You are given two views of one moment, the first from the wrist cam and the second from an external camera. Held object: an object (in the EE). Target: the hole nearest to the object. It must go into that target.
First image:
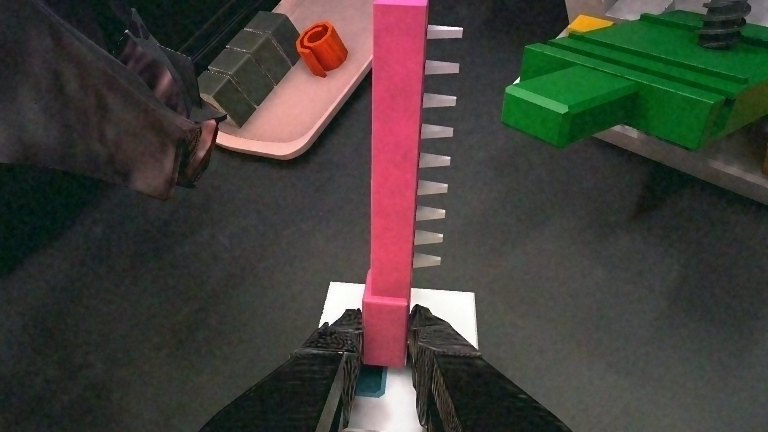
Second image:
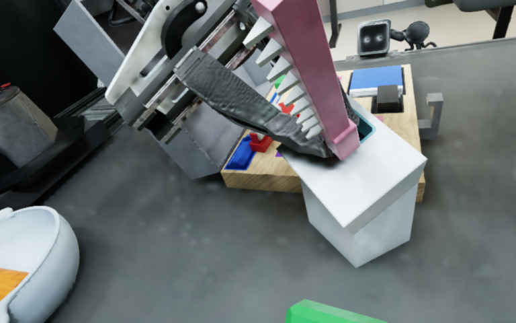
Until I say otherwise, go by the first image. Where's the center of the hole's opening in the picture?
(355,365)
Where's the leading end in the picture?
(386,349)
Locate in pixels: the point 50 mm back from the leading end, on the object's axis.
(390,198)
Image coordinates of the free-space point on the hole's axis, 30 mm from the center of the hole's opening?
(354,283)
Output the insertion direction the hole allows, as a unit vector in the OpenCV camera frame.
[-0.02, 0.83, 0.56]
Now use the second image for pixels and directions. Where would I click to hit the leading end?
(342,144)
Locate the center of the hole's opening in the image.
(349,128)
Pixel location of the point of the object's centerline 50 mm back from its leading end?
(322,93)
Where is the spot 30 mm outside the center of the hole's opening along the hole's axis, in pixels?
(340,99)
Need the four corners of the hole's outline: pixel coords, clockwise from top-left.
(325,128), (348,108), (374,129), (349,150)
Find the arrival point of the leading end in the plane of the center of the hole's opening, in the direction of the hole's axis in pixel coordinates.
(342,145)
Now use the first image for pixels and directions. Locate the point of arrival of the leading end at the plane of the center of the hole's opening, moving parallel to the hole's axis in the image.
(385,354)
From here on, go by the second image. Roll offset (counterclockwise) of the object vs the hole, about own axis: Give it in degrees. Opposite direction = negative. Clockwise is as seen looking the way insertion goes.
-1
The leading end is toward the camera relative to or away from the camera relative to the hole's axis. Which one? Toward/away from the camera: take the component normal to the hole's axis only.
Toward
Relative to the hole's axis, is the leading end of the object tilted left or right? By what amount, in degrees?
Left, 1°
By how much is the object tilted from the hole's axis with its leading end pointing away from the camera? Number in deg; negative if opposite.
1
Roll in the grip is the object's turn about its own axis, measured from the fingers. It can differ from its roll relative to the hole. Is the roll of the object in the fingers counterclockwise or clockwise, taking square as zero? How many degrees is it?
Clockwise, 5°
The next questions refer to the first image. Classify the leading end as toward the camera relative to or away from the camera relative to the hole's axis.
Away
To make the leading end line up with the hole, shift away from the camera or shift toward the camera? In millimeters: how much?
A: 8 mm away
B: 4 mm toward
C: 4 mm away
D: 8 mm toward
B
